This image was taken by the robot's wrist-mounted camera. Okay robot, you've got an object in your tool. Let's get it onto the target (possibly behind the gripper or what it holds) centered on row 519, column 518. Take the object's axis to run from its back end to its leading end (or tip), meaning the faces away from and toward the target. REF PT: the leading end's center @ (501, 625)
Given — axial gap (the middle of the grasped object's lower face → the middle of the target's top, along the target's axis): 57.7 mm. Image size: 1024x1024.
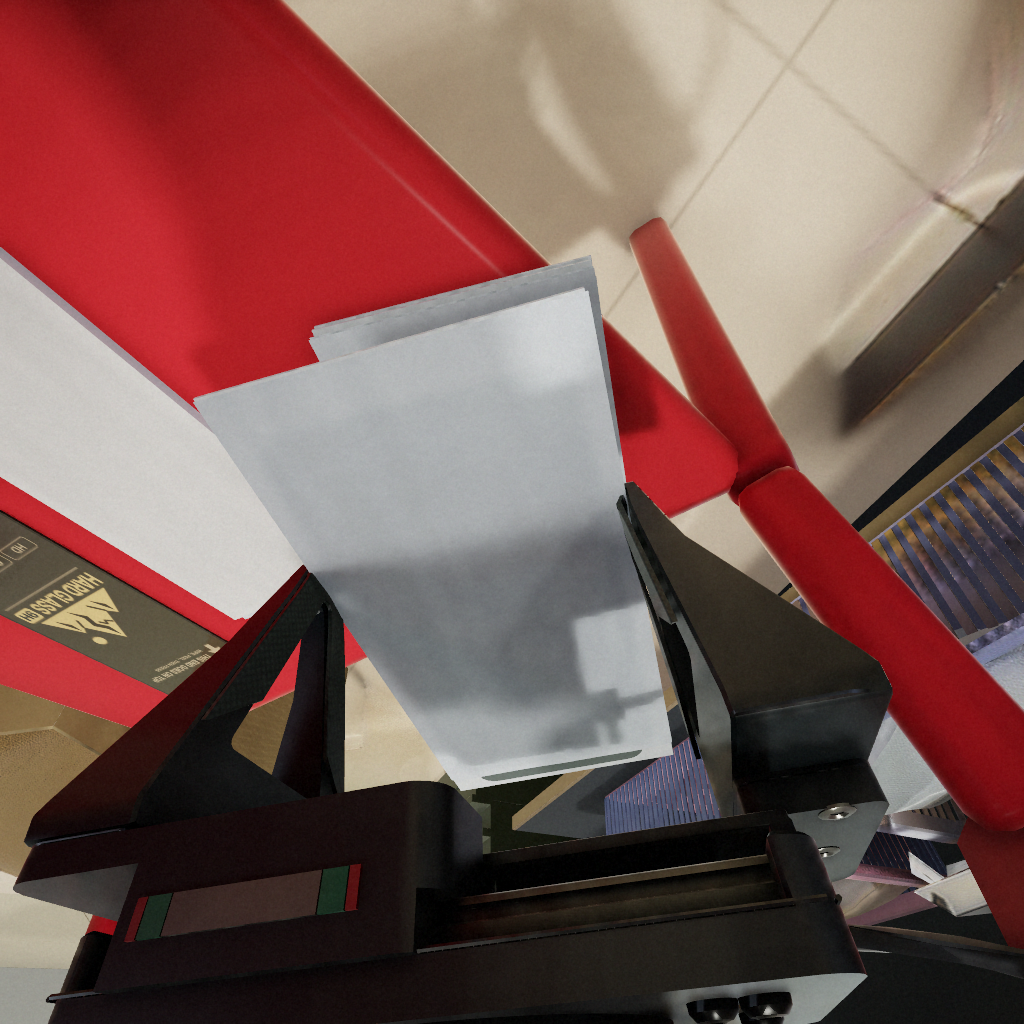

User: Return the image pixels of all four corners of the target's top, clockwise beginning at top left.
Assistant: (306, 340), (595, 267), (649, 629), (475, 657)
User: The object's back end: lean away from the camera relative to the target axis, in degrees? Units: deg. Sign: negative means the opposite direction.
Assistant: -6
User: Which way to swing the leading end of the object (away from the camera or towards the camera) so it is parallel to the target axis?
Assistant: towards
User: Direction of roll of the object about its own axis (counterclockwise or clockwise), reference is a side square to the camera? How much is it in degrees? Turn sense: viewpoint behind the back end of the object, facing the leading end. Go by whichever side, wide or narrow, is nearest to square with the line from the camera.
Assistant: counterclockwise, 15 deg
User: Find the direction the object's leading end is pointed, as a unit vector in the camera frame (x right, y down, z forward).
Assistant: [-0.04, -0.62, 0.78]
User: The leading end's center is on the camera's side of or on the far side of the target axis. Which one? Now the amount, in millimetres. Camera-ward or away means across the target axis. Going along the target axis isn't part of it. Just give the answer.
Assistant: camera's side, 13.9 mm
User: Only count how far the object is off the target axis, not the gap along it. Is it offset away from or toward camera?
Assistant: Toward
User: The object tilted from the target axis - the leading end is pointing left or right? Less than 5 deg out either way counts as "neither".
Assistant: neither
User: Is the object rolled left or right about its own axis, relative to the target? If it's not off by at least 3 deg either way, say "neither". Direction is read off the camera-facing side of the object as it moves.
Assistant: neither
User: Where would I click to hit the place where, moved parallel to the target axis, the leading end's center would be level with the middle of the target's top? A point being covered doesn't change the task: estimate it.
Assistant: (499, 492)
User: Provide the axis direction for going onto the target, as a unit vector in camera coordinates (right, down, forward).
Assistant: [-0.02, -0.69, 0.72]
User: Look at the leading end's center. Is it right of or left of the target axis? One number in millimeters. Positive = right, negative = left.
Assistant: -6.5
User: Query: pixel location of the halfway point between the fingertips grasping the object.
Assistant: (473, 546)
